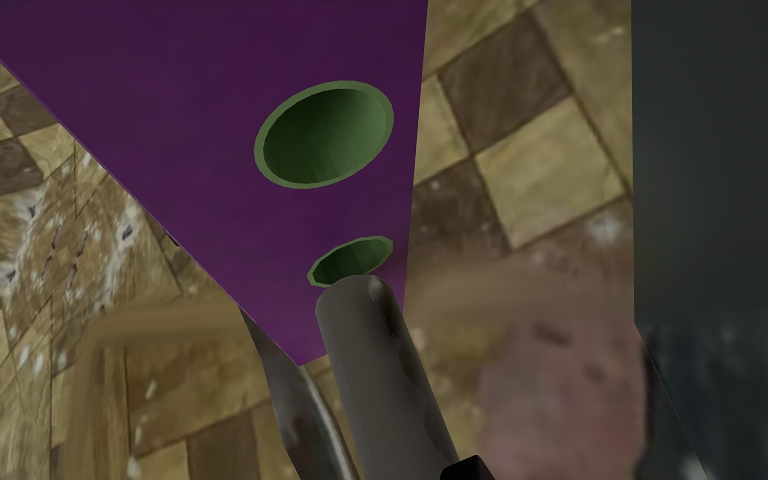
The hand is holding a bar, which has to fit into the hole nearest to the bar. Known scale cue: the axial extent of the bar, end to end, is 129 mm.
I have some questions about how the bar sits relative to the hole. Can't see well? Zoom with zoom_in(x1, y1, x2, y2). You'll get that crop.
zoom_in(210, 150, 530, 470)
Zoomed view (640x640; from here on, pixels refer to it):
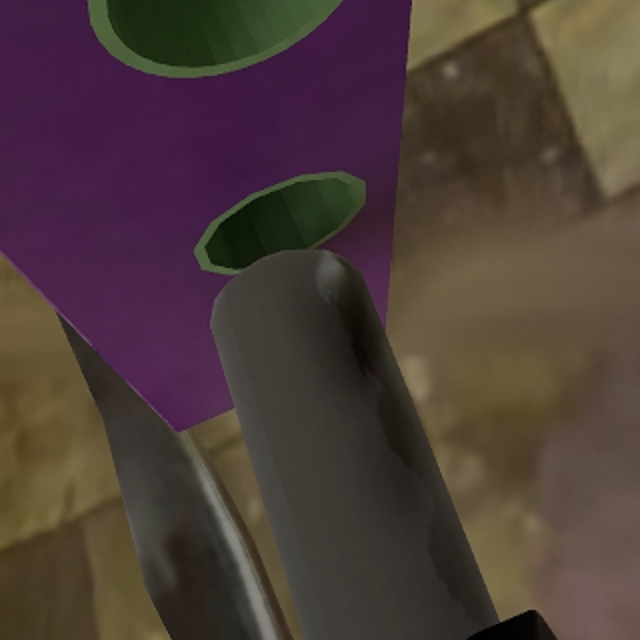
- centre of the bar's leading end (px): (273, 263)
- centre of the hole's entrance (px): (283, 225)
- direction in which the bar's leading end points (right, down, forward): [-0.34, -0.83, 0.43]
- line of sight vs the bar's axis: 68 degrees
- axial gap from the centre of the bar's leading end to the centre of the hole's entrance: 3 mm
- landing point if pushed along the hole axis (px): (264, 241)
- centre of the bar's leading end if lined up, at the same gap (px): (292, 247)

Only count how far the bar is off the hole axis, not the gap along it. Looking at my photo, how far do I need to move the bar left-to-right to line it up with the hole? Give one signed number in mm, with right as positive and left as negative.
+3 mm

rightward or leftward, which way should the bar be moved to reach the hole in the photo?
rightward

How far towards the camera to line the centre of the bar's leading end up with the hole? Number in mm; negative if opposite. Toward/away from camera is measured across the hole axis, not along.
2

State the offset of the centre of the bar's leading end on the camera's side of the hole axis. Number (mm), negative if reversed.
-2
